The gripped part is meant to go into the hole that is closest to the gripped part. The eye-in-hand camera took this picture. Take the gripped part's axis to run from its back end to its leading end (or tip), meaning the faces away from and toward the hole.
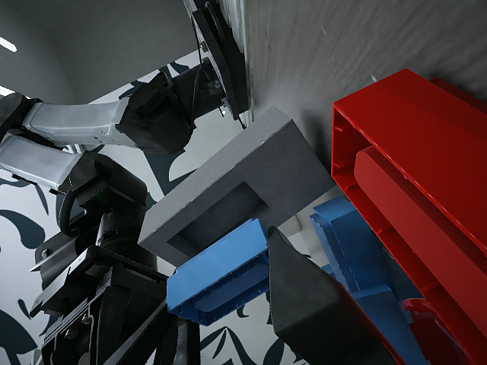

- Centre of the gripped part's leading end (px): [226, 253]
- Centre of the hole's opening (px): [220, 226]
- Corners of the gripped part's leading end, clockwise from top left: [173, 270], [253, 215], [277, 237], [203, 285]
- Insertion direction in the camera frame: [-0.19, -0.49, 0.85]
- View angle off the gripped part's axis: 53 degrees
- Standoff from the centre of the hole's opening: 20.3 mm
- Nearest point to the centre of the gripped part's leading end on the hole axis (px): [224, 248]
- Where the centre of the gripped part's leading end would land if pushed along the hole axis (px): [222, 231]
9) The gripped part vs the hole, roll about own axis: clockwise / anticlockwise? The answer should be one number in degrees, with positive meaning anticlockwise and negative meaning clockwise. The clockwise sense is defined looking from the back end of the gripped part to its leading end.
-1
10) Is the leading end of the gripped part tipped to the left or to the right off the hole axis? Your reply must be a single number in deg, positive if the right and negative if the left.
-1
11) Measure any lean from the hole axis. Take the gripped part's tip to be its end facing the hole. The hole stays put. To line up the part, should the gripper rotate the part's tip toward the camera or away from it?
Rotate the tip 6° away from the camera.
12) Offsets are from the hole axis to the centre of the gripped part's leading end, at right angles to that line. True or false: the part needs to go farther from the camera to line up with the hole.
False
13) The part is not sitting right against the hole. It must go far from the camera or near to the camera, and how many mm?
Near to the camera, by 4.0 mm.
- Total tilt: 6 degrees
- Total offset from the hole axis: 4.0 mm
